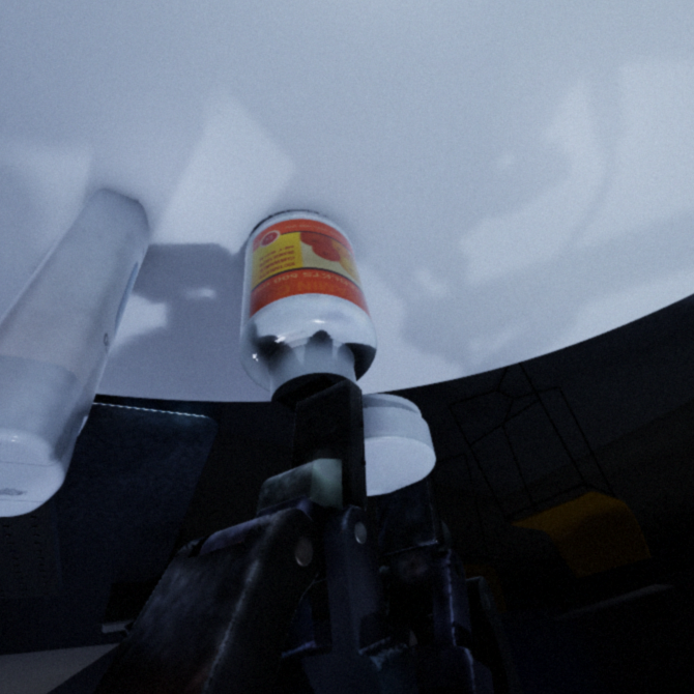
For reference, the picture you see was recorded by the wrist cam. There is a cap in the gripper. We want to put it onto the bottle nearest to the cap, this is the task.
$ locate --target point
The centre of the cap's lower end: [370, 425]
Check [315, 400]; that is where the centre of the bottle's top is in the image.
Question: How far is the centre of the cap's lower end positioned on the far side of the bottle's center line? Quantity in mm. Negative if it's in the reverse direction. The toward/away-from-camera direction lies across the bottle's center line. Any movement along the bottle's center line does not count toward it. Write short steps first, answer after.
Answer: Leading end at [370, 425], bottle at [315, 400]
Gap along the axis ≈ 14.9 mm
Pushed straight on, it lands at [362, 391]
Its miss has a component of 0.9 px to the near side
Scale that way ≈ 1.55 px/mm
Offset = 0.9 / 1.55 = 0.6 mm
Answer: -0.6

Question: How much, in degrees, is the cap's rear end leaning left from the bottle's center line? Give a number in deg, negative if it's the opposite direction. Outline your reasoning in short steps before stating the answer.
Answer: Leading end at [370, 425]
10 mm back along its center line: [373, 451]
If it were straight, that would be at [375, 451]
The difference has a component of 2.4 px left
At about 3.02 px/mm, that's 2.4 / 3.02 = 0.8 mm
Its rear end leans asin(0.8 / 10) = 5° that way, so its leading end points right
Answer: 5

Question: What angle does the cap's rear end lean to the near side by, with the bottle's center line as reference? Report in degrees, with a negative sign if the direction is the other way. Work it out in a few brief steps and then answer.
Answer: If it were straight, the cap would be seen about 60° from end-on
It's seen about 58° from end-on
Its rear end leans 60 - 58 = 2° to the near side, so its leading end points to the far side
Answer: 2
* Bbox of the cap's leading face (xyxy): [317, 394, 421, 451]
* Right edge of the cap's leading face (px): [421, 419]
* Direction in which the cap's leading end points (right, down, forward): [-0.13, -0.70, 0.71]
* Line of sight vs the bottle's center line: 55 degrees
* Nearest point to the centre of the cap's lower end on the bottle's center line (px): [319, 435]
